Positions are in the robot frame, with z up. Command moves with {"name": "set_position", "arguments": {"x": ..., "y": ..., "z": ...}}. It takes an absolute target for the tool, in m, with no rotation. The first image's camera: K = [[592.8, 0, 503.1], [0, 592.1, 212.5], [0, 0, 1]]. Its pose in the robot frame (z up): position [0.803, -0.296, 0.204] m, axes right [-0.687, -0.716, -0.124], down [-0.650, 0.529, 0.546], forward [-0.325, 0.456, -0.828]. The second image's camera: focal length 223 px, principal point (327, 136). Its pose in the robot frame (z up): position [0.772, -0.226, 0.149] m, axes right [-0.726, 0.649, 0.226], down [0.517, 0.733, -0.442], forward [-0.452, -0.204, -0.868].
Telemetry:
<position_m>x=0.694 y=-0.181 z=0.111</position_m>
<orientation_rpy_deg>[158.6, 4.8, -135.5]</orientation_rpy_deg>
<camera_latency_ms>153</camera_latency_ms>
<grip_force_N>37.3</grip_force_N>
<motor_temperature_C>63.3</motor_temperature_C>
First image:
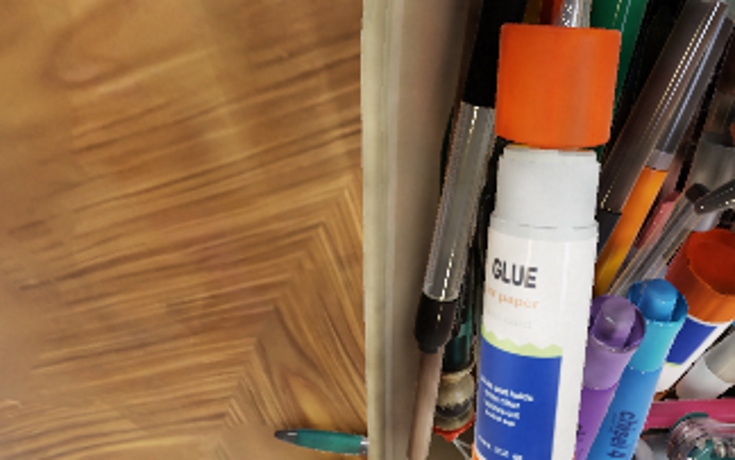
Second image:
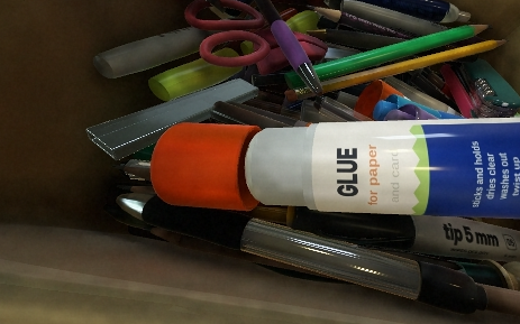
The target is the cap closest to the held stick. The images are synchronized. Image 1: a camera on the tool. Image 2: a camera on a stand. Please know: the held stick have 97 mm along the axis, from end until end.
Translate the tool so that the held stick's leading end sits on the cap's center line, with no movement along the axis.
{"name": "set_position", "arguments": {"x": 0.694, "y": -0.181, "z": 0.110}}

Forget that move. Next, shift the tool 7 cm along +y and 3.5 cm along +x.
{"name": "set_position", "arguments": {"x": 0.729, "y": -0.111, "z": 0.111}}

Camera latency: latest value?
153 ms
